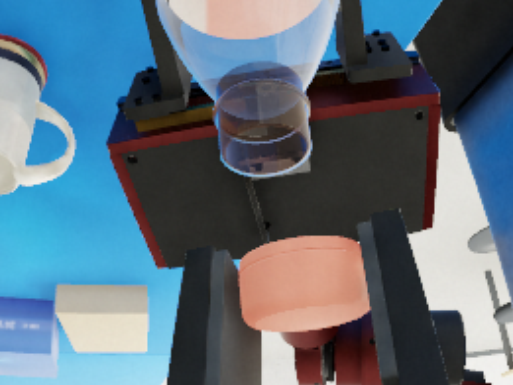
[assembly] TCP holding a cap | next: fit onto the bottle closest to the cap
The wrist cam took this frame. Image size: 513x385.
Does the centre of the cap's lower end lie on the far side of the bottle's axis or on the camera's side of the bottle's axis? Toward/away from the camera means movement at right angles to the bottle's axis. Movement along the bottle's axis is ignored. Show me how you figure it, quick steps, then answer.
Leading end at (301, 258), bottle at (266, 151)
Gap along the axis ≈ 34.5 mm
Pushed straight on, it lands at (284, 139)
Its miss has a component of 9.5 px towards the camera
Scale that way ≈ 2.14 px/mm
Offset = 9.5 / 2.14 = 4.4 mm
=> camera's side

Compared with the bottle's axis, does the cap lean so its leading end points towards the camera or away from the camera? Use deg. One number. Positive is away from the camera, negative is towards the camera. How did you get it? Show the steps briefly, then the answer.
Leading end at (301, 258)
10 mm back along its center line: (306, 298)
If it were straight, that would be at (307, 298)
The difference has a component of 0.8 px away from the camera
At about 1.36 px/mm, that's 0.8 / 1.36 = 0.6 mm
Its back end leans asin(0.6 / 10) = 3° that way, so its leading end points towards the camera
=> -3
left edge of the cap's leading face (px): (239, 265)
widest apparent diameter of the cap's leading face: 126 px
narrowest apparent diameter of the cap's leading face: 42 px
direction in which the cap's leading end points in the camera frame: [-0.11, -0.91, 0.40]
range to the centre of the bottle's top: 14.2 cm
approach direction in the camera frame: [-0.11, -0.88, 0.46]
